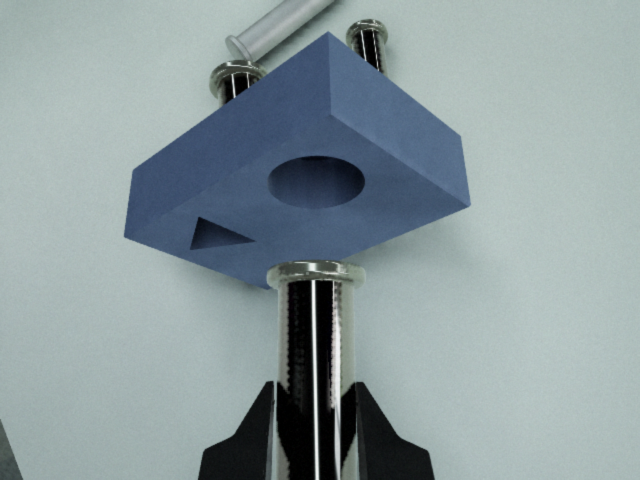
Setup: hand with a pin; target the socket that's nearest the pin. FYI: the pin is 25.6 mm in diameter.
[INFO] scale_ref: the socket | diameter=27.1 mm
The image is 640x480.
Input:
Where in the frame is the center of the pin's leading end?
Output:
[316, 269]
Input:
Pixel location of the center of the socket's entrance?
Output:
[315, 184]
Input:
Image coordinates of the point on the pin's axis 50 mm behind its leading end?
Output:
[316, 473]
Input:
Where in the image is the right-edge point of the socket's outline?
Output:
[364, 183]
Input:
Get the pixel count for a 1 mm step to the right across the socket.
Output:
3.6
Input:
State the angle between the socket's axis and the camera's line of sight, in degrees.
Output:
58 degrees
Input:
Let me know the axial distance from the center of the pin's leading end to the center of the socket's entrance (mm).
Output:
25.1 mm
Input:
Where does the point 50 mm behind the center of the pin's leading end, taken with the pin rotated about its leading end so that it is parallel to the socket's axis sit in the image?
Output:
[320, 472]
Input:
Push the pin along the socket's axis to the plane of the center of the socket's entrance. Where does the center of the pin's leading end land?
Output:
[314, 187]
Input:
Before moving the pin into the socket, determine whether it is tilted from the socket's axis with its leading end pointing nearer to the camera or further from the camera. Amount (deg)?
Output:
Nearer, 12 degrees
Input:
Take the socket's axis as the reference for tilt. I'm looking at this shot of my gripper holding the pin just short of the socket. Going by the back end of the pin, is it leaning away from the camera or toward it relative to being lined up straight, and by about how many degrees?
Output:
Away from the camera, 12°
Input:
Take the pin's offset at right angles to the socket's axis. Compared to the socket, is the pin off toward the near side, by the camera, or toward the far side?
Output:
Toward the far side, 1.8 mm.
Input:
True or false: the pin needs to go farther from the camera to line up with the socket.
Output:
False
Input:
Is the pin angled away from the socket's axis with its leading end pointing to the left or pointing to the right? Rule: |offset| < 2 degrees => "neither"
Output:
neither
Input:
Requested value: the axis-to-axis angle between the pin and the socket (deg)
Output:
12 degrees
